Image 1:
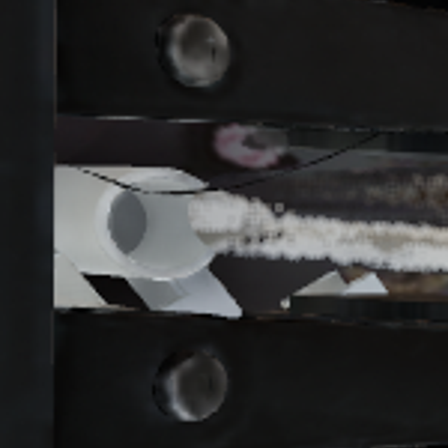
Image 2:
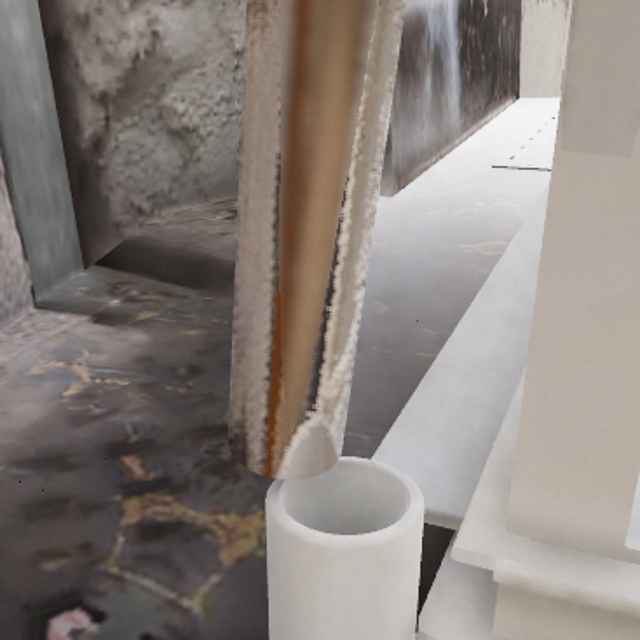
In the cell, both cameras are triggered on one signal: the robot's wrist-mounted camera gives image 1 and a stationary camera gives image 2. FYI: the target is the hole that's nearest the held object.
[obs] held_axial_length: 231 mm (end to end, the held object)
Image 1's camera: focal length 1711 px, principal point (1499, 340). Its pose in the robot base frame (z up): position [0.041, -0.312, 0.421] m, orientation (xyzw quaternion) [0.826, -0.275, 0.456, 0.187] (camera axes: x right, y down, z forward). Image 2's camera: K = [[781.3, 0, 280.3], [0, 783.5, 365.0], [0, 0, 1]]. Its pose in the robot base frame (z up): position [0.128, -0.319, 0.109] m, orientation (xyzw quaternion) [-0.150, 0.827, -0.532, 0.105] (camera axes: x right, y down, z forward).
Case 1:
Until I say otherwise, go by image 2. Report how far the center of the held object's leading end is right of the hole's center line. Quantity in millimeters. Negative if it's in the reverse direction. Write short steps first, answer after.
Leading end at (285, 442), hole at (344, 495)
Gap along the axis ≈ 3.2 mm
Pushed straight in, it lands at (285, 462)
Its miss has a component of 59.4 px left
Scale that way ≈ 7.5 px/mm
Offset = 59.4 / 7.5 = 7.9 mm
=> -7.9
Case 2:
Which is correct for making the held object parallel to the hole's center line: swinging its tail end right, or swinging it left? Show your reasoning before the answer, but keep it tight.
Leading end at (285, 442)
30 mm back along its center line: (304, 238)
If it were straight, that would be at (281, 225)
The difference has a component of 23.1 px right
At about 8.46 px/mm, that's 23.1 / 8.46 = 2.7 mm
Its tail end leans asin(2.7 / 30) = 5° that way, so its leading end points left
=> left
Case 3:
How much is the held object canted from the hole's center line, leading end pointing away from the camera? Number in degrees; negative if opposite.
8
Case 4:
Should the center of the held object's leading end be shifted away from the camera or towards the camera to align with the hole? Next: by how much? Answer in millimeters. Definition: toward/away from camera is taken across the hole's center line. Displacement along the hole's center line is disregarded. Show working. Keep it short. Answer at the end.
Image 2: leading end at (285, 442), hole at (344, 495)
Image 1: leading end at (240, 214), hole at (162, 223)
Let g be the gap along the axis, d the offset away from image 2's camera, and s the offset to the right in image 2
s ≈ -7.9 mm
In image 2 it looks 6.8 mm out along the axis: 0.83 g + 0.55 d + 0.03 s = 6.8
In image 1 it looks 11.3 mm out along the axis: 0.36 g + 0.79 d - 0.5 s = 11.3
Solving: g = 3.3 mm, d = 7.8 mm
=> 7.8 mm towards
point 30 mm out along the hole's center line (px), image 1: (241, 227)
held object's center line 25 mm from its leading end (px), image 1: (278, 215)
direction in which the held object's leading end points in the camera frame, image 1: [-0.75, -0.06, 0.65]
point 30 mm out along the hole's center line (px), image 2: (349, 270)
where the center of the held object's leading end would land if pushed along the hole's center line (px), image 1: (232, 214)
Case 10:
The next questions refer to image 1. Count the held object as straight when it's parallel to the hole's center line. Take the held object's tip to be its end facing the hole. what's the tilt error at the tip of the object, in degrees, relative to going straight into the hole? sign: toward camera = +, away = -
-10°
